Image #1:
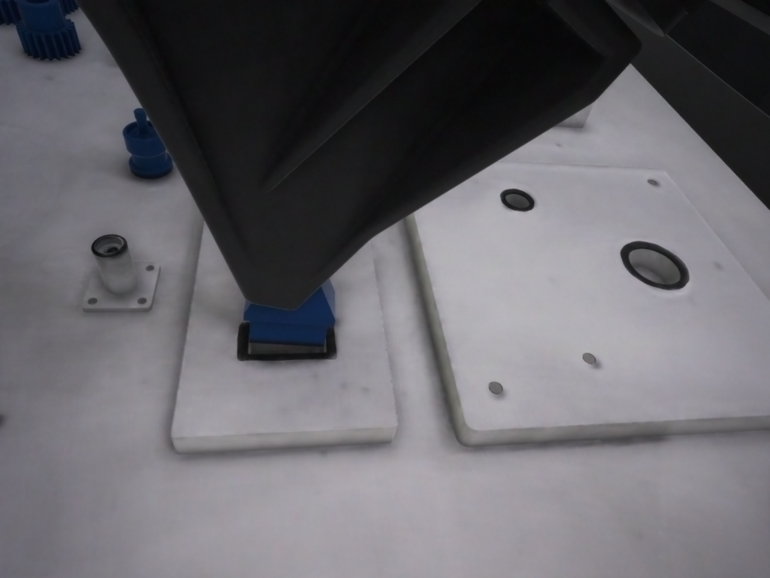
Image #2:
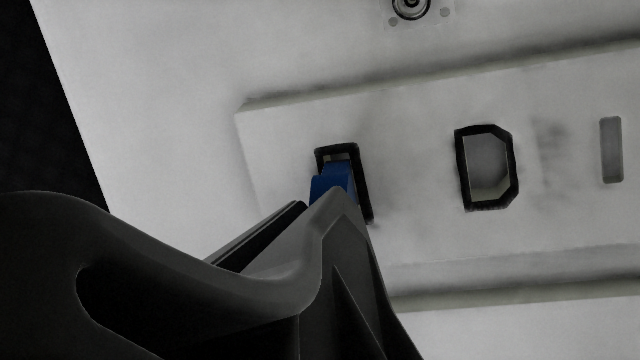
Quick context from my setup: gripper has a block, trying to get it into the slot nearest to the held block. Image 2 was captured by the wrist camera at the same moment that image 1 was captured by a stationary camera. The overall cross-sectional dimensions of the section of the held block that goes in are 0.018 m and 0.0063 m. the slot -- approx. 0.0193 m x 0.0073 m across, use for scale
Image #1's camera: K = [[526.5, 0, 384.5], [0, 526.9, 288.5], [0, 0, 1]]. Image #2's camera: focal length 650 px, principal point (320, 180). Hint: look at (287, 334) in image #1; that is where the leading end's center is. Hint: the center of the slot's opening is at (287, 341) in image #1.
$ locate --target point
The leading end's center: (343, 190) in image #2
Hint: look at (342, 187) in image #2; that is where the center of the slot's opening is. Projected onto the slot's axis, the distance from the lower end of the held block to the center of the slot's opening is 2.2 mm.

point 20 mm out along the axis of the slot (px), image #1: (287, 287)
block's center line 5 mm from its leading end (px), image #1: (289, 322)
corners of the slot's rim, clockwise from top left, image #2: (321, 156), (348, 152), (363, 218), (336, 221)
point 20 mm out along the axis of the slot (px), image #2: (330, 223)
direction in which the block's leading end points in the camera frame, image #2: [0.16, -0.47, 0.87]
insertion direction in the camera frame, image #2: [0.18, -0.41, 0.89]
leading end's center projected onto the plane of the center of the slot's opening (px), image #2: (344, 187)
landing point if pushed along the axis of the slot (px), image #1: (287, 340)
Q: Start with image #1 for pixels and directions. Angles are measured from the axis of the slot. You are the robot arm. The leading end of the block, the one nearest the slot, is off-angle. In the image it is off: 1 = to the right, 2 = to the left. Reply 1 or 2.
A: 2
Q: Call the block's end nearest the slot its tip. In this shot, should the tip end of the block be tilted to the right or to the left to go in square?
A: It should be tilted to the right.
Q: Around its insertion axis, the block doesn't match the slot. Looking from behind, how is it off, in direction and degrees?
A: Clockwise by 2.8°
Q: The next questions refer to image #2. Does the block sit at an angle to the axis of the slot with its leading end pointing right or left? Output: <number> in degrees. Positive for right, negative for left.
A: -2.0
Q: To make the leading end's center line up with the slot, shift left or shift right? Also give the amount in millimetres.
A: 0.4 mm left
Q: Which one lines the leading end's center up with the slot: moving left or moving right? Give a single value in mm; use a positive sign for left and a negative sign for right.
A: 0.4
